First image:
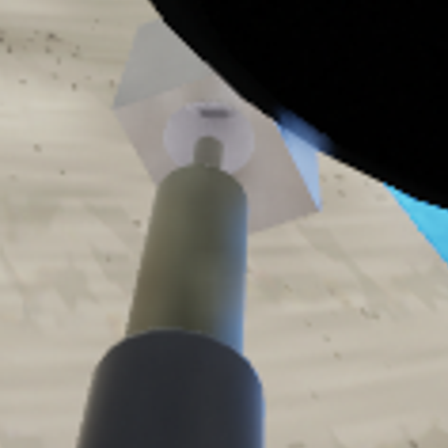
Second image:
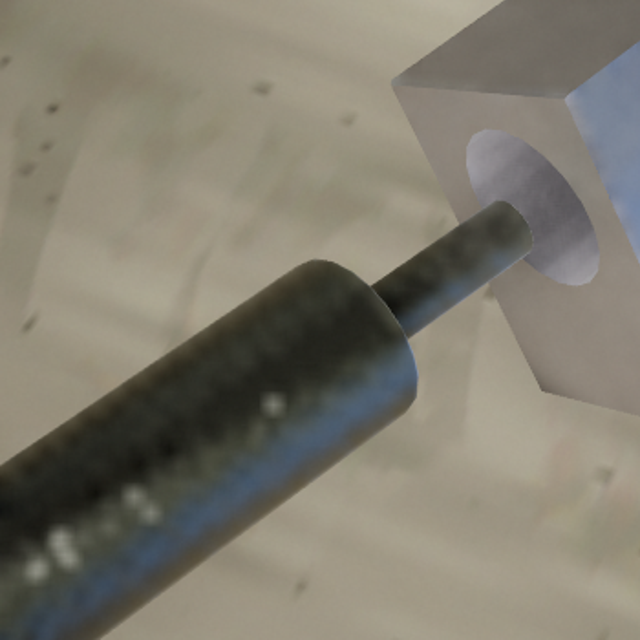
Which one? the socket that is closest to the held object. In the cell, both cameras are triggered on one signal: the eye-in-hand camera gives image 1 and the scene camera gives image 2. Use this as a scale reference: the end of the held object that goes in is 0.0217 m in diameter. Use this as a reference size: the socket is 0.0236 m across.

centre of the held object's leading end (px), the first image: [208, 148]
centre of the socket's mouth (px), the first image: [209, 140]
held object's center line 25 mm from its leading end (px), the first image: [201, 200]
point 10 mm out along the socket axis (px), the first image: [206, 161]
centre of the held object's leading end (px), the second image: [512, 226]
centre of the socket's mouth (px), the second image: [531, 208]
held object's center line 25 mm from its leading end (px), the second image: [364, 330]
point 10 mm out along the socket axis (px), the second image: [475, 252]
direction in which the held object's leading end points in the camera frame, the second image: [0.70, -0.50, 0.52]
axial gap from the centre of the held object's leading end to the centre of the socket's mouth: 3.7 mm
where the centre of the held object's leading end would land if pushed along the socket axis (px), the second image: [532, 210]
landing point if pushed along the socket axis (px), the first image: [209, 141]
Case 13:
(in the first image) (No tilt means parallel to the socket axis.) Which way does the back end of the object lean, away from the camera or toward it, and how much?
Toward the camera, 4 degrees.
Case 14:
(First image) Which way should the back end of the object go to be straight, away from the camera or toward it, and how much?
Away from the camera, 4 degrees.
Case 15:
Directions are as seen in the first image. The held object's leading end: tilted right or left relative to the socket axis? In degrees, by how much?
0°
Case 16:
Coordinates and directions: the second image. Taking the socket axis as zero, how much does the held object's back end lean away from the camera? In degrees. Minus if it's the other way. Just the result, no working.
-3
